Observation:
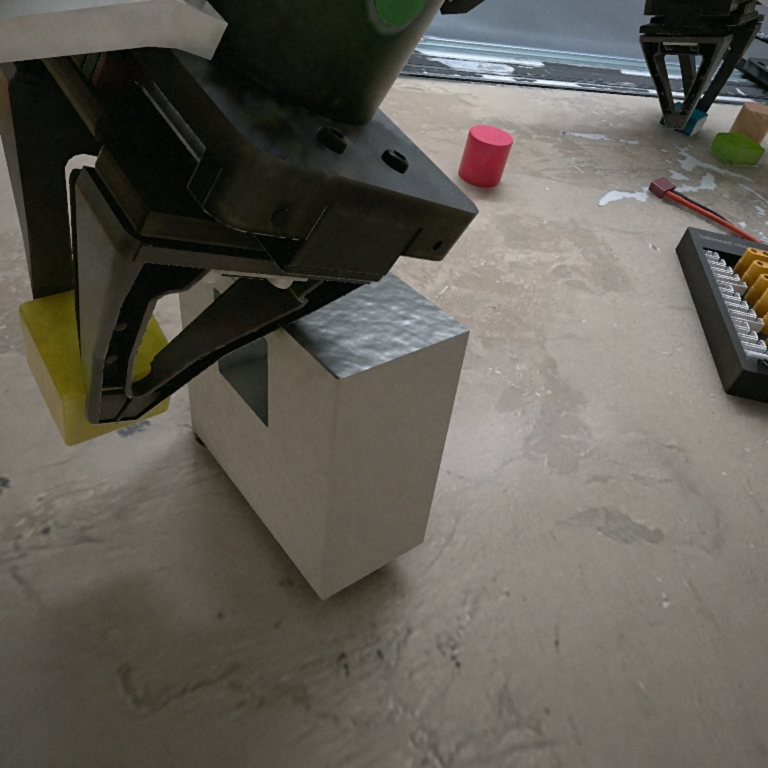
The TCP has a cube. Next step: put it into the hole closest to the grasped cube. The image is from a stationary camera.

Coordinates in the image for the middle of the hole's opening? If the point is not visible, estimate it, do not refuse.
(240, 357)
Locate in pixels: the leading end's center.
(151, 345)
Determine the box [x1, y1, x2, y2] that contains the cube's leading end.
[127, 273, 180, 411]
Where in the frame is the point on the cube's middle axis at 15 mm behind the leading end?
(99, 361)
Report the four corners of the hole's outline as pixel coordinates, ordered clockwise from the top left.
(213, 285), (267, 340), (268, 428), (218, 371)
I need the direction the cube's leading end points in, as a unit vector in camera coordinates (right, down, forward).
[0.78, -0.33, 0.53]
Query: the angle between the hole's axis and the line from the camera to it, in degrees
69
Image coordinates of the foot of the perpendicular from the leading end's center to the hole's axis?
(173, 379)
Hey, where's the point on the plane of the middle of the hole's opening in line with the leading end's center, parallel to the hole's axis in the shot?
(217, 326)
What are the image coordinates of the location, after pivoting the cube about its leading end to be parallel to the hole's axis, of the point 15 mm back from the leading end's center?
(98, 361)
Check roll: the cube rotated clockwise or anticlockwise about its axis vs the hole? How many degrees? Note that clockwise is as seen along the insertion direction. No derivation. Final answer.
25 deg clockwise
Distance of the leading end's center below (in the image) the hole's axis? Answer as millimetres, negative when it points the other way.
-10.7
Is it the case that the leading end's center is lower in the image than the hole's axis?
no
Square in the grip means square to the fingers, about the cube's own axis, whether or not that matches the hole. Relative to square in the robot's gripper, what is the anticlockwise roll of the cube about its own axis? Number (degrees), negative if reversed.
-10
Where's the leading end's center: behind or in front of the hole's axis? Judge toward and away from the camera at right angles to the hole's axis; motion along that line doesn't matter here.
behind
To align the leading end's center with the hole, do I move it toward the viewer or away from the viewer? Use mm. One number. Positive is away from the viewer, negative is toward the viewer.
-10.0
